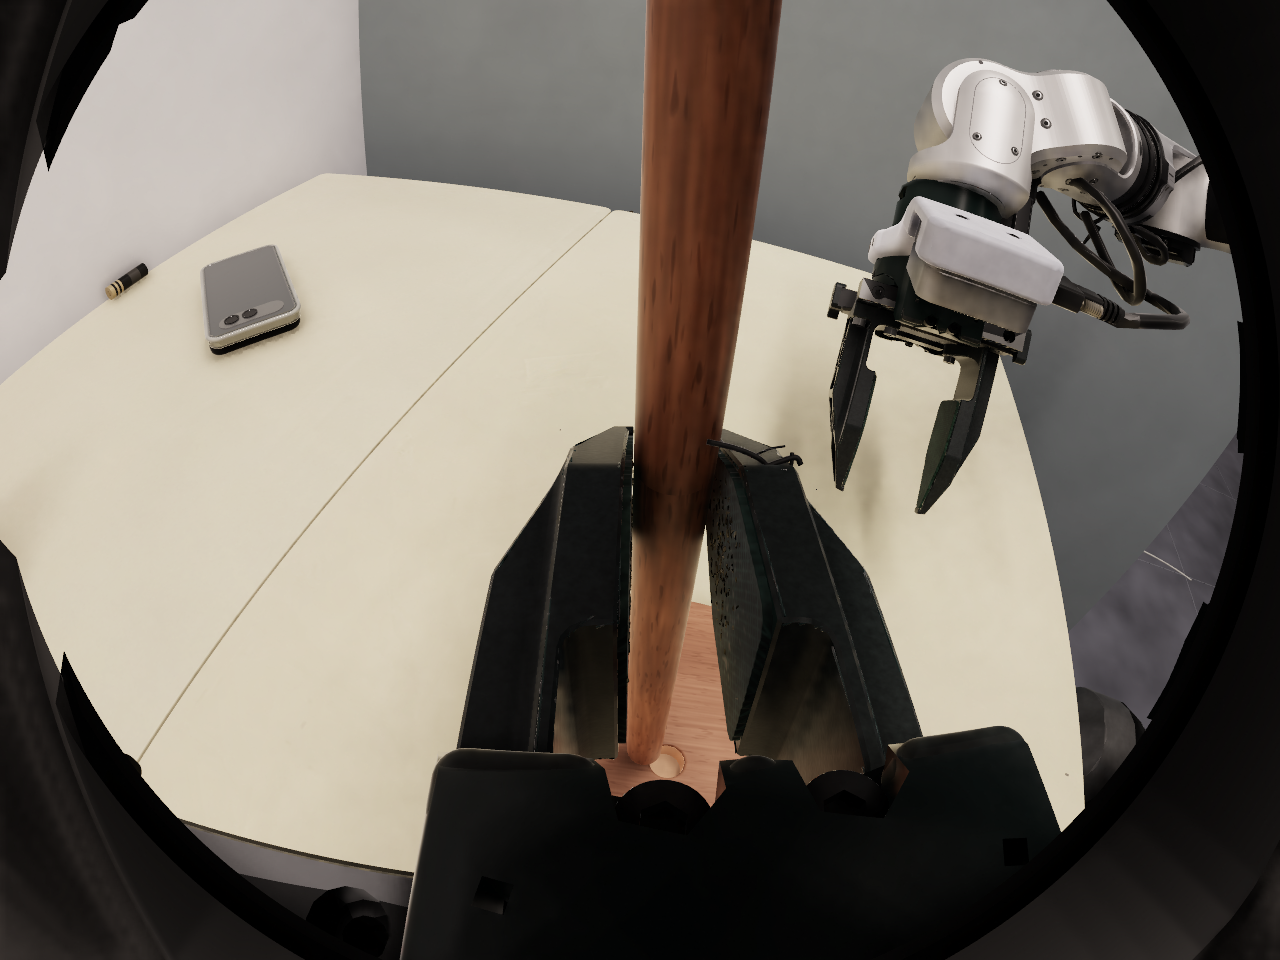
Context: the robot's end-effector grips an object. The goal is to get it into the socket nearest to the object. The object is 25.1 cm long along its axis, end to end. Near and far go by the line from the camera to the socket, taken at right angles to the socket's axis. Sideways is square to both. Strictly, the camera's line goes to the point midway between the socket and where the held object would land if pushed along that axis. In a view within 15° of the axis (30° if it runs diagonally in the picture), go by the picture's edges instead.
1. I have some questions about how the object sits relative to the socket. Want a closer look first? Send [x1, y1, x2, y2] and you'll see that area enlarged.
[530, 660, 680, 810]
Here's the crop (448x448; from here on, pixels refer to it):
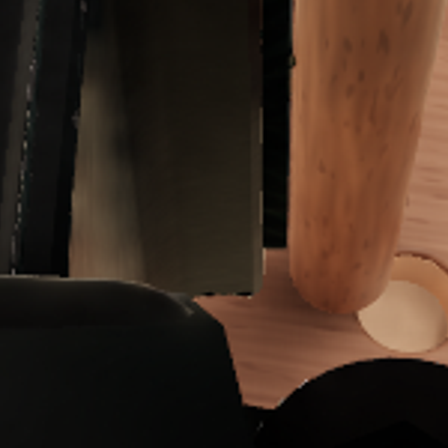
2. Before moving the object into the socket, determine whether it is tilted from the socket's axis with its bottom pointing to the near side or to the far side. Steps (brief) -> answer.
If it were straight, the object would be seen about 21° from end-on
It's seen about 15° from end-on
Its tail end leans 21 - 15 = 6° to the near side, so its bottom points to the far side
So: Far side
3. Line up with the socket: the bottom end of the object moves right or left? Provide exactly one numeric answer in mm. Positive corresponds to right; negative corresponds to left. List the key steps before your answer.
Bottom at (340, 267), socket at (409, 301)
Gap along the axis ≈ 3.2 mm
Pushed straight in, it lands at (337, 276)
Its miss has a component of 76.1 px left
Scale that way ≈ 8.34 px/mm
Offset = 76.1 / 8.34 = 9.1 mm
So: 9.1
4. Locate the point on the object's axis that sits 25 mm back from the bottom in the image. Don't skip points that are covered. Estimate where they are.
(347, 206)
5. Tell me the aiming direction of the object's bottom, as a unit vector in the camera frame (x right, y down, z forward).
[-0.02, 0.64, 0.76]
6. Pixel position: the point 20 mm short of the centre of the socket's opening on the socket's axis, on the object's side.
(435, 243)
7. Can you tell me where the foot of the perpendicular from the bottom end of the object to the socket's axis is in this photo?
(413, 292)
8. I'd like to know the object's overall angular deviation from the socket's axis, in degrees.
7
